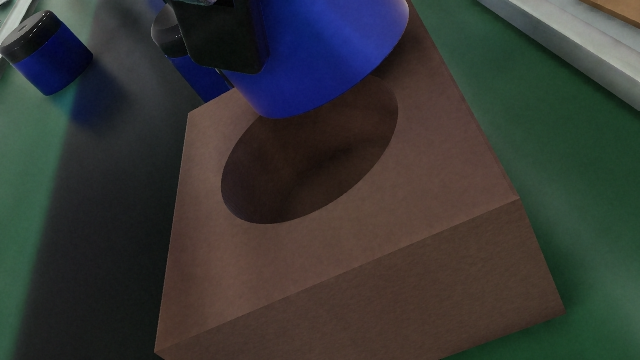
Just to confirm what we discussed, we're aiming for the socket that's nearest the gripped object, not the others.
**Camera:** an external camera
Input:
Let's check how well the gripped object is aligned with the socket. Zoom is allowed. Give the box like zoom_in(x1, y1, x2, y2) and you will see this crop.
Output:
zoom_in(200, 0, 540, 340)
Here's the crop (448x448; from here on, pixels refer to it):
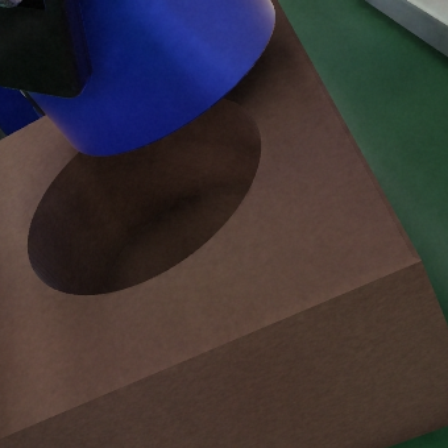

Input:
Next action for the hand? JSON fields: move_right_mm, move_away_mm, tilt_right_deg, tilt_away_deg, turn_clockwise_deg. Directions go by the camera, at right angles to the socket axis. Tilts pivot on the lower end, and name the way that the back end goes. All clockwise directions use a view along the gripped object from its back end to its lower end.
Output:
{"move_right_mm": -20.7, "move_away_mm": -25.0, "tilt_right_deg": 2, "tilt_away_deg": -4, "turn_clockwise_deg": 0}
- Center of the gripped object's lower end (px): [166, 71]
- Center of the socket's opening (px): [137, 187]
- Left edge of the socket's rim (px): [29, 259]
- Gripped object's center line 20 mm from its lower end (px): [121, 4]
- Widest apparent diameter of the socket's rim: 267 px
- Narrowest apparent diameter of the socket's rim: 150 px
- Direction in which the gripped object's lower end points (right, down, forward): [0.52, 0.64, 0.56]
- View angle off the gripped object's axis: 66°
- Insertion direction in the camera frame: [0.47, 0.63, 0.61]
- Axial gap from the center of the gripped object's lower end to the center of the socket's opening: 7 mm
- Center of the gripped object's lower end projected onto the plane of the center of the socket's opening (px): [179, 92]
